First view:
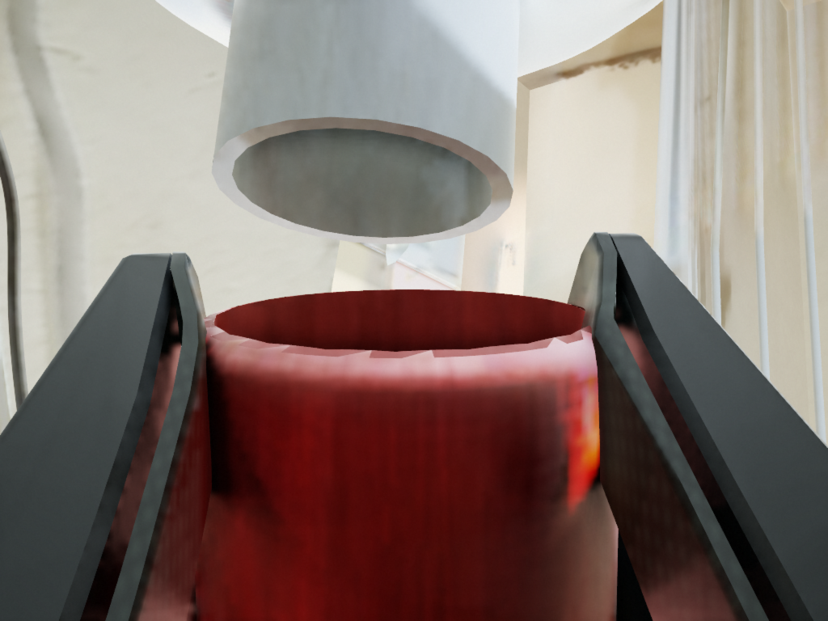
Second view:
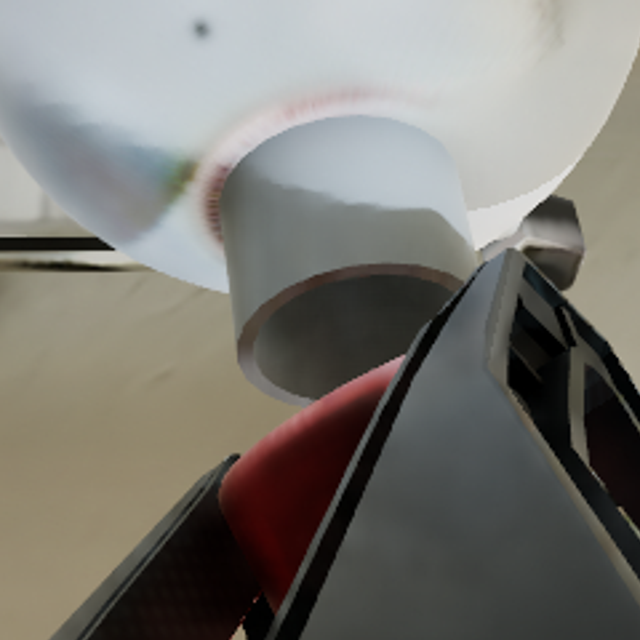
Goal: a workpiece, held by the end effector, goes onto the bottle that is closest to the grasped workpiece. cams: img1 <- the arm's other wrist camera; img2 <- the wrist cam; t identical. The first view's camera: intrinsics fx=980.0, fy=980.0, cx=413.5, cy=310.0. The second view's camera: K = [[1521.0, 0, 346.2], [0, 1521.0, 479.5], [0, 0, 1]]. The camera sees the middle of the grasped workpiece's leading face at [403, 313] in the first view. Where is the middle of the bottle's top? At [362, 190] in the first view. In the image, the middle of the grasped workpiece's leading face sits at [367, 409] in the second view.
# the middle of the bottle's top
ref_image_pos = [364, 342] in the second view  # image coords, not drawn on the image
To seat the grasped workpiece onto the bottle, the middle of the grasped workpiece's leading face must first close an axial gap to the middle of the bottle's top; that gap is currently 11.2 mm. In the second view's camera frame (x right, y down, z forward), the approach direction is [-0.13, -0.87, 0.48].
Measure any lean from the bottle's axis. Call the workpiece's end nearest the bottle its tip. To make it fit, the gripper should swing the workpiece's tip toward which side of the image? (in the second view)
Right
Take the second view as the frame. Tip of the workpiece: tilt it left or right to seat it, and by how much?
Right by 19°
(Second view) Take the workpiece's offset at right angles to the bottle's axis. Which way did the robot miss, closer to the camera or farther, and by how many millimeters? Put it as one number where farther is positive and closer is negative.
-7.2 mm
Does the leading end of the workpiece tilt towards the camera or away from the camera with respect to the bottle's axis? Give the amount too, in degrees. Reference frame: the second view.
19° towards
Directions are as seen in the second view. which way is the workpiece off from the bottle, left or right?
left
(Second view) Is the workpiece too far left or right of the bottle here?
left
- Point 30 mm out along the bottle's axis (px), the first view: [326, 606]
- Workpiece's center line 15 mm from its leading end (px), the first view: [405, 530]
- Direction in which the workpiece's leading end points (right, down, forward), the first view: [-0.01, -0.99, -0.16]
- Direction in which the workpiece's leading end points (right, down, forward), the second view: [-0.47, -0.87, 0.17]
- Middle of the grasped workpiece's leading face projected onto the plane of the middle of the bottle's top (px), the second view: [348, 296]
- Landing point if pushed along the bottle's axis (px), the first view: [414, 157]
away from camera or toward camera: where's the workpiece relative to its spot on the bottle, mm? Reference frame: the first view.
toward camera, 6.3 mm
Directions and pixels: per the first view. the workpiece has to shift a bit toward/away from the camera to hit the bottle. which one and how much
away, 6.3 mm
